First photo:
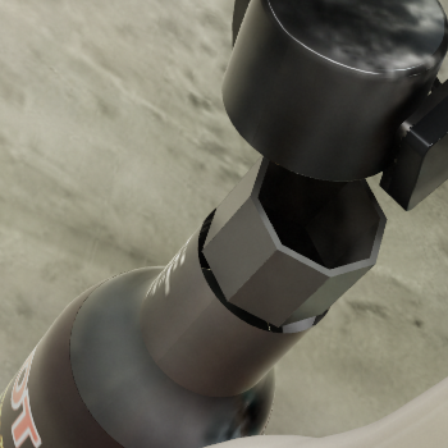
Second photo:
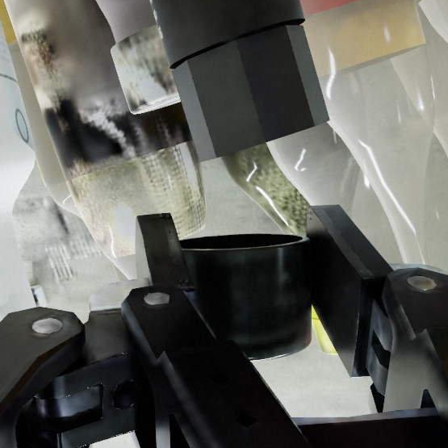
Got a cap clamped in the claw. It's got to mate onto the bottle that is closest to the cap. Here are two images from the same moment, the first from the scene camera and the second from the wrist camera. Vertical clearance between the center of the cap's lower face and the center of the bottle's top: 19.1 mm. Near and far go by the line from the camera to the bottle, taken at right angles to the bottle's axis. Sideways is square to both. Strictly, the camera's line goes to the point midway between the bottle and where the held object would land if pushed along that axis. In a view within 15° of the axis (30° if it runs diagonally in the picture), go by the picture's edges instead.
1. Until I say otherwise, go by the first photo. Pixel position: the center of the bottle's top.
(320, 207)

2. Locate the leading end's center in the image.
(313, 111)

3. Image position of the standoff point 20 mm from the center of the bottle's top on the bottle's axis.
(375, 150)

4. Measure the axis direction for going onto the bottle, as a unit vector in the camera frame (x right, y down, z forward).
[-0.46, 0.45, 0.76]

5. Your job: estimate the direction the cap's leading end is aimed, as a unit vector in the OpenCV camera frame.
[-0.30, 0.62, 0.73]

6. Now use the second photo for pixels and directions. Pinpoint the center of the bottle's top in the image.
(263, 141)

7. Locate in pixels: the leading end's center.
(234, 240)

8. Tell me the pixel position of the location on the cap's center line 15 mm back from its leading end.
(237, 305)

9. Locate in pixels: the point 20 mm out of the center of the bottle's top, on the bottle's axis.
(289, 230)

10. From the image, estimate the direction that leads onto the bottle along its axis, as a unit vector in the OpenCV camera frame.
[-0.31, -0.94, -0.11]

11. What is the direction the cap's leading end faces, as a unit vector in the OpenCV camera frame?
[-0.07, -0.99, -0.13]

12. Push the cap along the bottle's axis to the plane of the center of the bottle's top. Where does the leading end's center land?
(209, 159)

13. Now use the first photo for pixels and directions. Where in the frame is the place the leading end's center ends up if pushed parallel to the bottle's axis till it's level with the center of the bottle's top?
(263, 168)

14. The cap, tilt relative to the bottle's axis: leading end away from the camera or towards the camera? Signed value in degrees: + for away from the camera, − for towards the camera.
-2.5

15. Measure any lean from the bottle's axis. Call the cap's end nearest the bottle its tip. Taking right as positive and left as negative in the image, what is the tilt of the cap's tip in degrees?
13.8°

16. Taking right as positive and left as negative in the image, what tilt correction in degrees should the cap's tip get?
-13.8°
